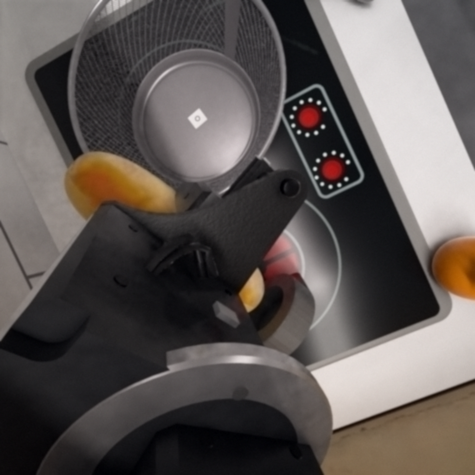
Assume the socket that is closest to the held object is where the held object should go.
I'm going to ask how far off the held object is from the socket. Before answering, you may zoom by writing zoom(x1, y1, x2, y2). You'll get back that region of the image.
zoom(70, 185, 360, 475)
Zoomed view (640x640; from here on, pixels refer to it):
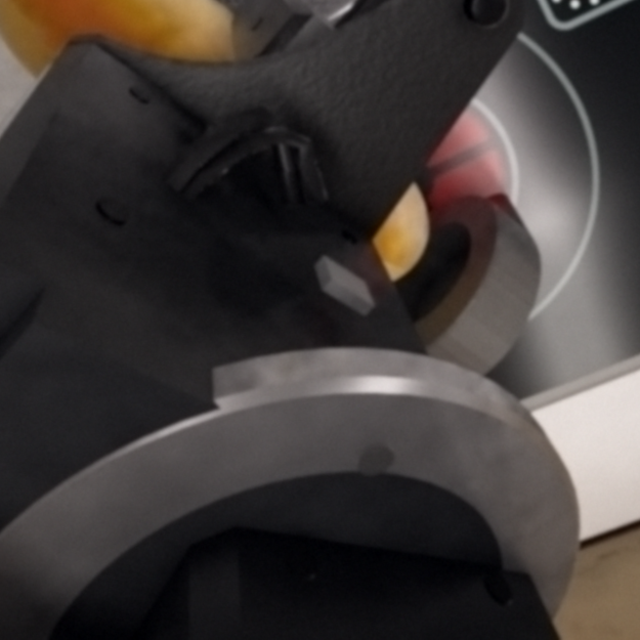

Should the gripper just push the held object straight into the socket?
Yes. It's lined up and straight, so push it straight in.
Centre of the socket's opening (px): (427, 271)
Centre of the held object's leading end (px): (410, 256)
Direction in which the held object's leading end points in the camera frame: [0.74, 0.61, 0.28]
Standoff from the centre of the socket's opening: 6.1 mm
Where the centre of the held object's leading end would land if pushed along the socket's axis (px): (428, 270)
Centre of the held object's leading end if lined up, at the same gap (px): (409, 257)
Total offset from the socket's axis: 0.4 mm
